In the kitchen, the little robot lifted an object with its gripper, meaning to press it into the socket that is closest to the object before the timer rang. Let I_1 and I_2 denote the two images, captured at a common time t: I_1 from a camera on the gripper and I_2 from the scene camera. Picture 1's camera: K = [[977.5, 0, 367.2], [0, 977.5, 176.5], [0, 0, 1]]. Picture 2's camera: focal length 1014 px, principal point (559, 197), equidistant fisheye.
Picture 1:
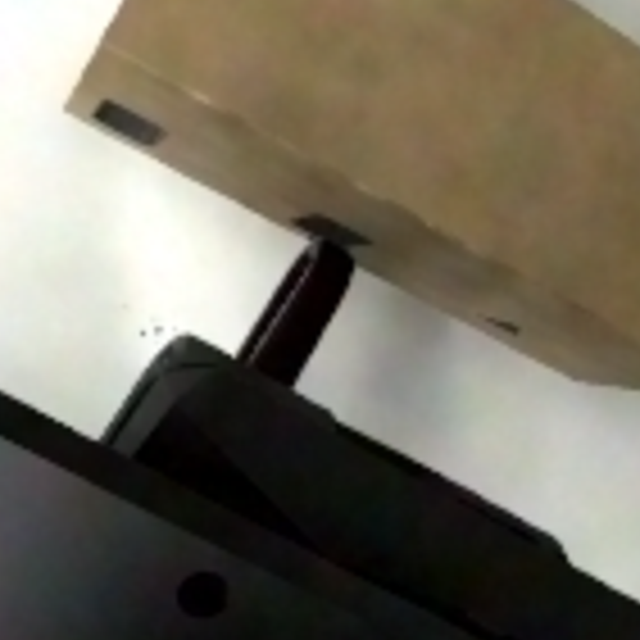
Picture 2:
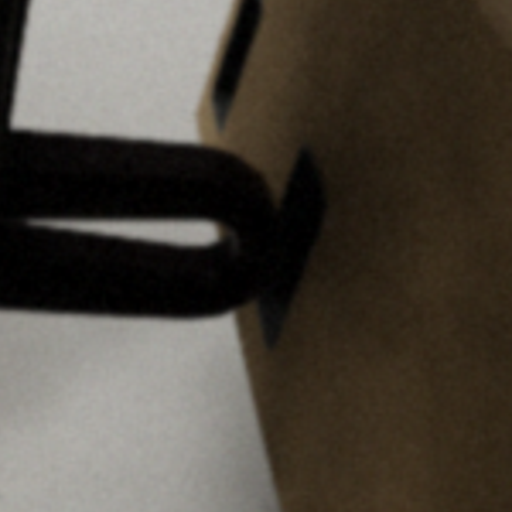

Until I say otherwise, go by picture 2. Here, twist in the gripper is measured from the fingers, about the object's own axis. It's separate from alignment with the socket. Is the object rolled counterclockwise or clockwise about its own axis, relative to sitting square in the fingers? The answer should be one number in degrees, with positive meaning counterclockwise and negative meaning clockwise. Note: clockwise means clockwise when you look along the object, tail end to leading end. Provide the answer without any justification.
-1
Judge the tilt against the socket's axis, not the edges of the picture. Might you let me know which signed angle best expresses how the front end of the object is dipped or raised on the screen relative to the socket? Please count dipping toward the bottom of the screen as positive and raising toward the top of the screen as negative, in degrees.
-4°
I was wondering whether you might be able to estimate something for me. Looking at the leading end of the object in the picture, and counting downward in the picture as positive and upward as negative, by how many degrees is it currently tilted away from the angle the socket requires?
-4°
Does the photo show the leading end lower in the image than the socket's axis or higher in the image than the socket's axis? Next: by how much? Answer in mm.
1 mm higher
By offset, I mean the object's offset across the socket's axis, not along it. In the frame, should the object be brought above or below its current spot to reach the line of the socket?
Below
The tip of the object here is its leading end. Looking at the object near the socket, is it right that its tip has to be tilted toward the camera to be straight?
No
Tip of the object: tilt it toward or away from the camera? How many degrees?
Away, 8°
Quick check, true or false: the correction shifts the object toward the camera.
False
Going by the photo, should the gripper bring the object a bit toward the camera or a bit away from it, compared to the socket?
A bit away from the camera, 3 mm.
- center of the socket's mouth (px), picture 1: (329, 231)
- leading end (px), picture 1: (337, 244)
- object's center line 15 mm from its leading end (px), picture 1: (295, 315)
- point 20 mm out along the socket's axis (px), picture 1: (284, 330)
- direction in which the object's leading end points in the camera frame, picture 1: [0.50, -0.85, 0.16]
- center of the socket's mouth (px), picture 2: (286, 248)
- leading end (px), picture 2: (278, 239)
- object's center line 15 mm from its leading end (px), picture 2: (127, 229)
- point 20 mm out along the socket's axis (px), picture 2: (93, 221)
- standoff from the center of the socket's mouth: 2 mm
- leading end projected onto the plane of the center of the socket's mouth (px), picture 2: (296, 241)
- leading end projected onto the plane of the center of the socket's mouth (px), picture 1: (341, 235)
